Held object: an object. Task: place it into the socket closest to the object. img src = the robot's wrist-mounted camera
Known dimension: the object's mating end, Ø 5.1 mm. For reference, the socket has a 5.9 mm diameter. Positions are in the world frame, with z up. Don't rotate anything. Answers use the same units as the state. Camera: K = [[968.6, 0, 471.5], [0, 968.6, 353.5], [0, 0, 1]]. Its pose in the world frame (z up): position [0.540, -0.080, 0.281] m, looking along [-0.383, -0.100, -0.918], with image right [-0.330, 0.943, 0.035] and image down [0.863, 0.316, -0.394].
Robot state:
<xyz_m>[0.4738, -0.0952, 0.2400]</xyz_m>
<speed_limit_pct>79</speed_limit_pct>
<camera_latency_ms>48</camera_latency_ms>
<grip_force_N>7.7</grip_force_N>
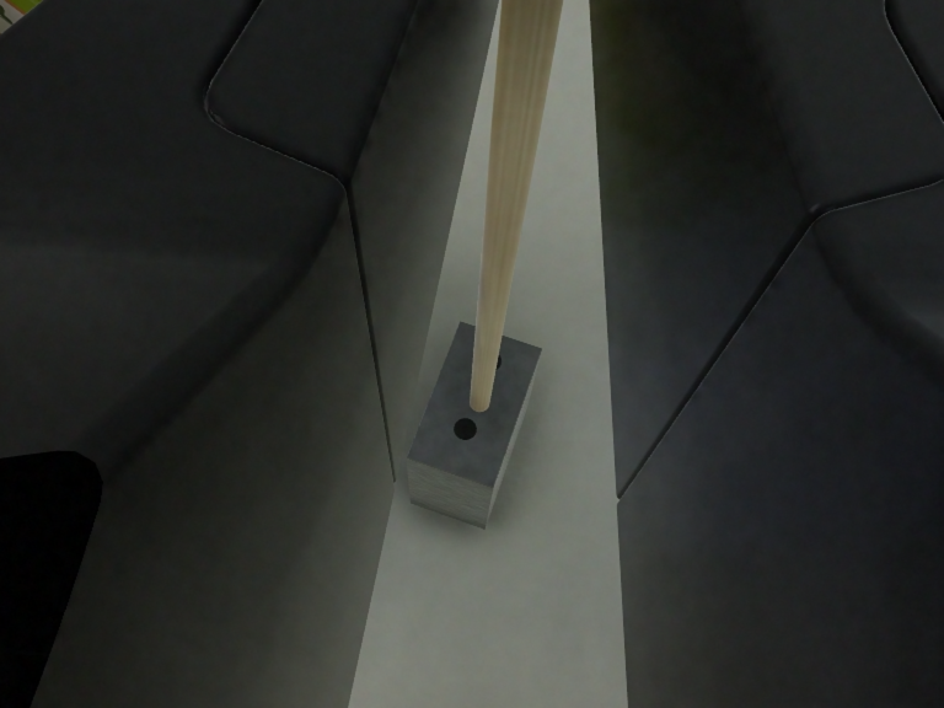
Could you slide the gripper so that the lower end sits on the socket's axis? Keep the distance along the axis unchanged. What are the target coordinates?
[0.4784, -0.0971, 0.2400]
